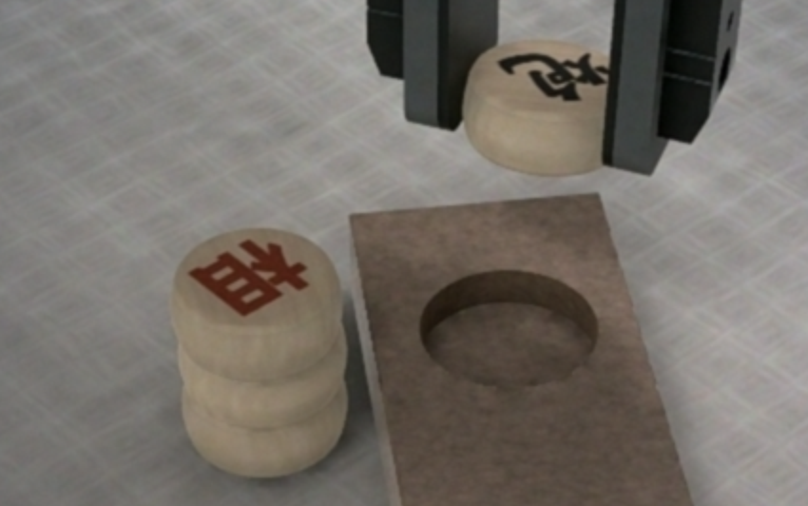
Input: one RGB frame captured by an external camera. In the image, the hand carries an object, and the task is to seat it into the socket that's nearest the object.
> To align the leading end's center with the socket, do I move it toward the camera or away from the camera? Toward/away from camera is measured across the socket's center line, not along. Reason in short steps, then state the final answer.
Leading end at (544, 139), socket at (508, 327)
Gap along the axis ≈ 28.1 mm
Pushed straight in, it lands at (540, 288)
Its miss has a component of 39.8 px away from the camera
Scale that way ≈ 4.32 px/mm
Offset = 39.8 / 4.32 = 9.2 mm
=> toward
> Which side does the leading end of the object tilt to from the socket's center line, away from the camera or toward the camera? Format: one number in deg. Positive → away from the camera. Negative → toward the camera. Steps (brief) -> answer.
Leading end at (544, 139)
10 mm back along its center line: (550, 78)
If it were straight, that would be at (546, 83)
The difference has a component of 5.3 px away from the camera
At about 4.12 px/mm, that's 5.3 / 4.12 = 1.3 mm
Its upper end leans asin(1.3 / 10) = 7° that way, so its leading end points toward the camera
=> -7
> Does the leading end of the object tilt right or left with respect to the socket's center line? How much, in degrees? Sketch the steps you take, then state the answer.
Leading end at (544, 139)
10 mm back along its center line: (550, 78)
If it were straight, that would be at (546, 83)
The difference has a component of 3.7 px right
At about 7.03 px/mm, that's 3.7 / 7.03 = 0.5 mm
Its upper end leans asin(0.5 / 10) = 3° that way, so its leading end points left
=> 3° left
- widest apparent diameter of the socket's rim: 179 px
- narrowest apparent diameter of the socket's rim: 117 px
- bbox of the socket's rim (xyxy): [419, 270, 598, 387]
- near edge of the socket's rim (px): (506, 387)
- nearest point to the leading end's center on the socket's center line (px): (512, 177)
